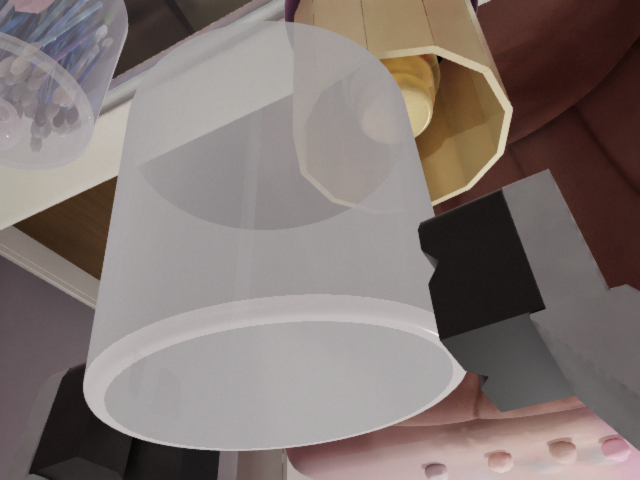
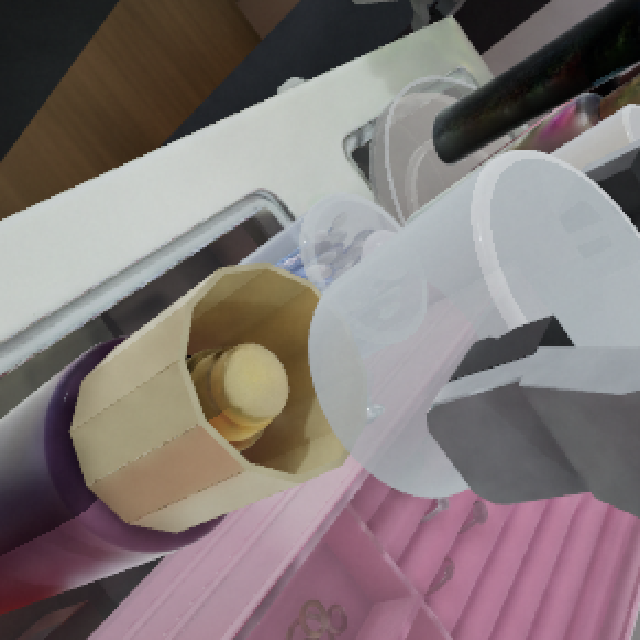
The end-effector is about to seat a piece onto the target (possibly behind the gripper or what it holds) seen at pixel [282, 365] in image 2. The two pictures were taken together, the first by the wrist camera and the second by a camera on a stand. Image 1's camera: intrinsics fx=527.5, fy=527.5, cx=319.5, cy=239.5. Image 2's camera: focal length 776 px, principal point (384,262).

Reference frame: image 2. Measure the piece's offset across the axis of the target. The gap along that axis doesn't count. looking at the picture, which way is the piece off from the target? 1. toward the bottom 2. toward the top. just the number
1
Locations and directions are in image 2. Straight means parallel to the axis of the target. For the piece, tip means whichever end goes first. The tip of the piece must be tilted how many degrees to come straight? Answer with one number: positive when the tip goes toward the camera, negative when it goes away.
+4°
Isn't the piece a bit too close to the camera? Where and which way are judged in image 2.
No
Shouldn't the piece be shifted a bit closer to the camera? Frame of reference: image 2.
Yes
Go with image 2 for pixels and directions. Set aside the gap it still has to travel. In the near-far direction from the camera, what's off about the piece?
It's too far from the camera.
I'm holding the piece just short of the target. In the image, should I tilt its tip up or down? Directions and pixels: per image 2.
Up
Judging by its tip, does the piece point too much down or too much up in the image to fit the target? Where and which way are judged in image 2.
down
